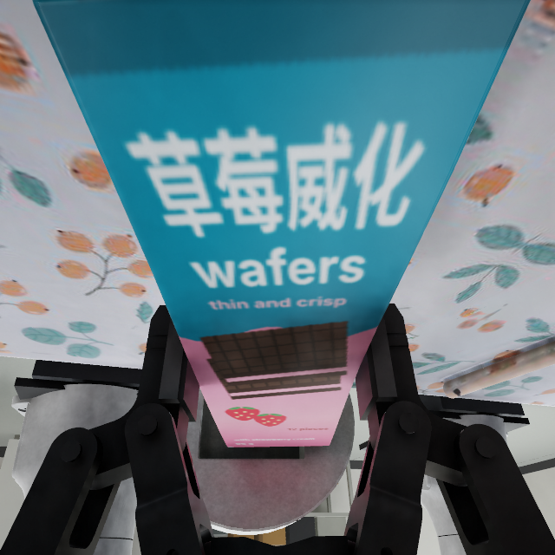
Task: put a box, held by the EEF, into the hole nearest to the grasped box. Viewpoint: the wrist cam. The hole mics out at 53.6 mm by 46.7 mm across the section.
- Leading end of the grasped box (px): (278, 402)
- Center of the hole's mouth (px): (253, 411)
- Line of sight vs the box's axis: 17 degrees
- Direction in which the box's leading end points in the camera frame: [0.00, 0.54, 0.84]
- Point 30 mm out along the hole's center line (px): (257, 392)
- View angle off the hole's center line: 17 degrees
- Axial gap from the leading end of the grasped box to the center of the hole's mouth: 5 mm
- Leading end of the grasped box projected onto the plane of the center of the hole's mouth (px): (277, 405)
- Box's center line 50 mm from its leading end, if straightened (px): (292, 366)
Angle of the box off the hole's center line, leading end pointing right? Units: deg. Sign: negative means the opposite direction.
7
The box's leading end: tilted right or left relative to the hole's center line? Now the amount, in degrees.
Right, 7 degrees
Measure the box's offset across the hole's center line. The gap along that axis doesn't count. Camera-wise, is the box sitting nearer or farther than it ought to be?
farther
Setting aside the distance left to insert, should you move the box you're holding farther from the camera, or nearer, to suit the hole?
Nearer
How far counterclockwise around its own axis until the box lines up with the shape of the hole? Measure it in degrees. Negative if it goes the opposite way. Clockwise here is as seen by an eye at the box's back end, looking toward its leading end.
0
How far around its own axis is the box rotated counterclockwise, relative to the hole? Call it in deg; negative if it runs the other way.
0
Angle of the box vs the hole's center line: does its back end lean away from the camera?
No
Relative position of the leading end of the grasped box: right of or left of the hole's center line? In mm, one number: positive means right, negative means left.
11
